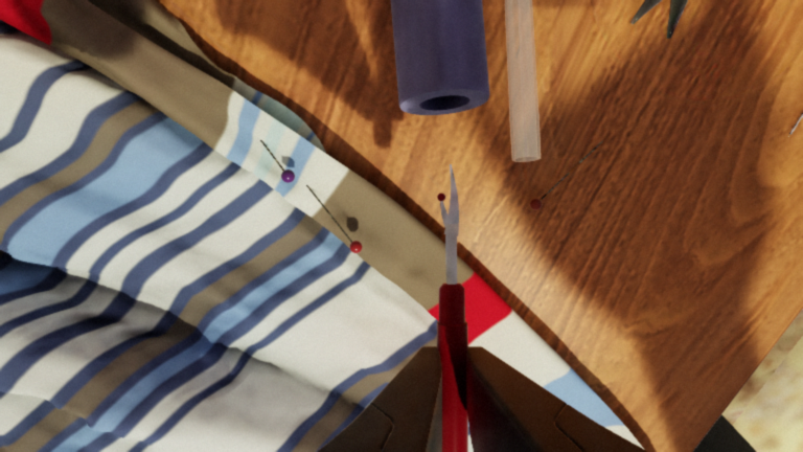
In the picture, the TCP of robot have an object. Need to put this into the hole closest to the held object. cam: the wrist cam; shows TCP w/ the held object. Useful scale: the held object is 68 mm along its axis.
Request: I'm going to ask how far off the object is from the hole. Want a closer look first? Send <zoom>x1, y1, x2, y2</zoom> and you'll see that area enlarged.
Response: <zoom>310, 30, 610, 330</zoom>
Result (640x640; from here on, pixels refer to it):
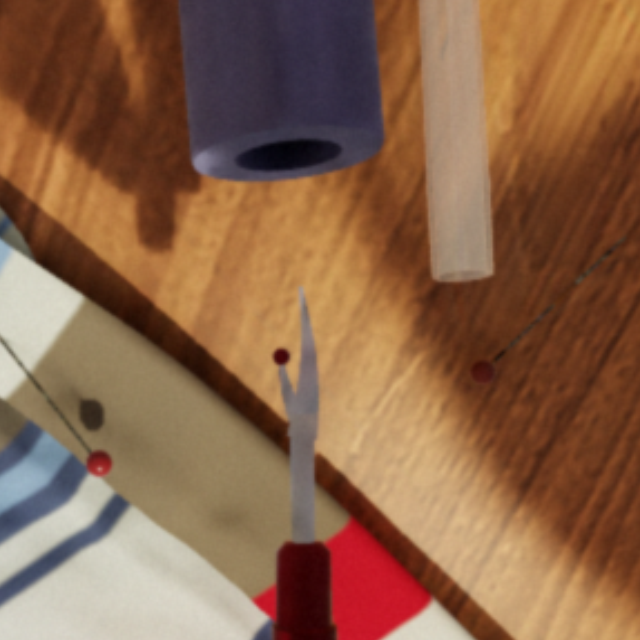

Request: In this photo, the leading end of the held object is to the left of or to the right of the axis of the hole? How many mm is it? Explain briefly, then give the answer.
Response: Leading end at (302, 286), hole at (287, 156)
Gap along the axis ≈ 14.4 mm
Pushed straight in, it lands at (291, 153)
Its miss has a component of 4.4 px to the right
Scale that way ≈ 9.27 px/mm
Offset = 4.4 / 9.27 = 0.5 mm
Final answer: right, 0.5 mm

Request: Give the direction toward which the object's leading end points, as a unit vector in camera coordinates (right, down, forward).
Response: [-0.01, -1.00, -0.03]

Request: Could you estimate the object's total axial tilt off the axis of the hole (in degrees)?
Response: 4°
